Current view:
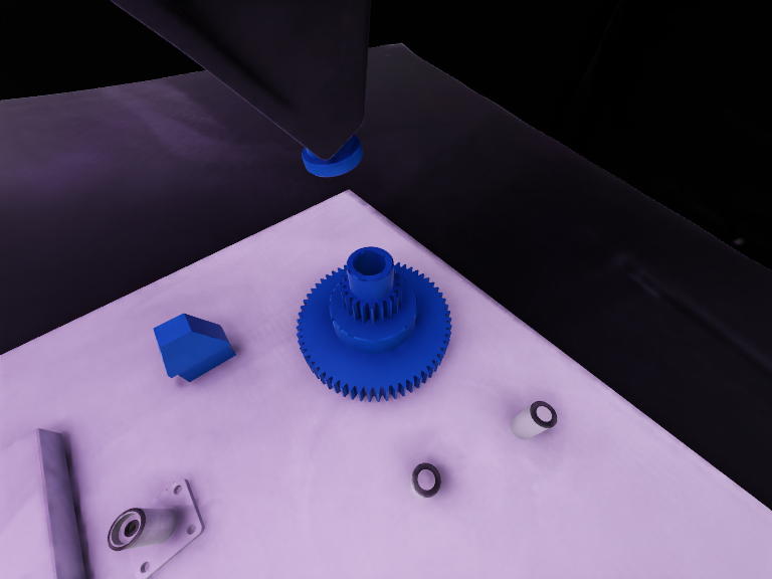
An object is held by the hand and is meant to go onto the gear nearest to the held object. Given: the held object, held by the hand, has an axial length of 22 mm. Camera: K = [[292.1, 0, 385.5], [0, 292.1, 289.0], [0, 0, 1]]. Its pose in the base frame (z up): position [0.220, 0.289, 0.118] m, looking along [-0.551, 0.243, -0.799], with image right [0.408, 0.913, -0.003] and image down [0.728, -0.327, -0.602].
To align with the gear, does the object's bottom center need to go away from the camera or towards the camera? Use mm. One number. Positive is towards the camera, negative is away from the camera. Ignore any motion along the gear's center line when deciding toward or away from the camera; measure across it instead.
6.8

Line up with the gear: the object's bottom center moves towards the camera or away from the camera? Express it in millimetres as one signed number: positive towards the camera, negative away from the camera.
6.8

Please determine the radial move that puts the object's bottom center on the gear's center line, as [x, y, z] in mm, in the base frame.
[8.4, 4.5, 0.0]

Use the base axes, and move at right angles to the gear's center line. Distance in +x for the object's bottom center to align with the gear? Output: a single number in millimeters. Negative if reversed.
8.4

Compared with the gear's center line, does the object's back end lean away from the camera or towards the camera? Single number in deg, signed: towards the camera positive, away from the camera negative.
2

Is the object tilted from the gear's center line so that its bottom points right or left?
right

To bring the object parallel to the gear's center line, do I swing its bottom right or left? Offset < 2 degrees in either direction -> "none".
left

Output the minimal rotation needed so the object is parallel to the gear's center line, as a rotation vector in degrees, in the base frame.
[-8, 0, 0]
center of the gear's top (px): [370, 262]
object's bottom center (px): [334, 160]
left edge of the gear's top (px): [345, 264]
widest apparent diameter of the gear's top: 48 px
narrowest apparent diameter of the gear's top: 35 px
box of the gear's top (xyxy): [346, 245, 393, 280]
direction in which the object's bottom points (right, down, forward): [0.13, 0.56, 0.82]
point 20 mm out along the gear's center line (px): [366, 211]
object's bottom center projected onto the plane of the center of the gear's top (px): [348, 249]
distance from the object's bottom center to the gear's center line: 9.5 mm
